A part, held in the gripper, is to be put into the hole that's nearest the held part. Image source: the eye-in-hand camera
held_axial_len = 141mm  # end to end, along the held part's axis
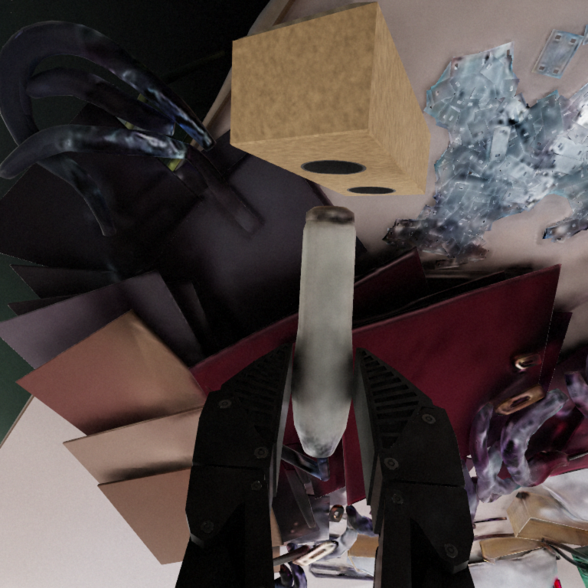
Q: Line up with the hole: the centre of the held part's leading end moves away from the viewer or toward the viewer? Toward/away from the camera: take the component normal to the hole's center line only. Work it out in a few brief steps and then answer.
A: Leading end at [330, 208], hole at [333, 168]
Gap along the axis ≈ 19.8 mm
Pushed straight in, it lands at [333, 164]
Its miss has a component of 3.1 px toward the viewer
Scale that way ≈ 0.47 px/mm
Offset = 3.1 / 0.47 = 6.6 mm
Answer: Away
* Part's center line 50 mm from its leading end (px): [325, 311]
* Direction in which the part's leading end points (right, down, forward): [0.04, -0.99, -0.12]
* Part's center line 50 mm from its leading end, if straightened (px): [324, 310]
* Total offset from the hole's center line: 6.6 mm
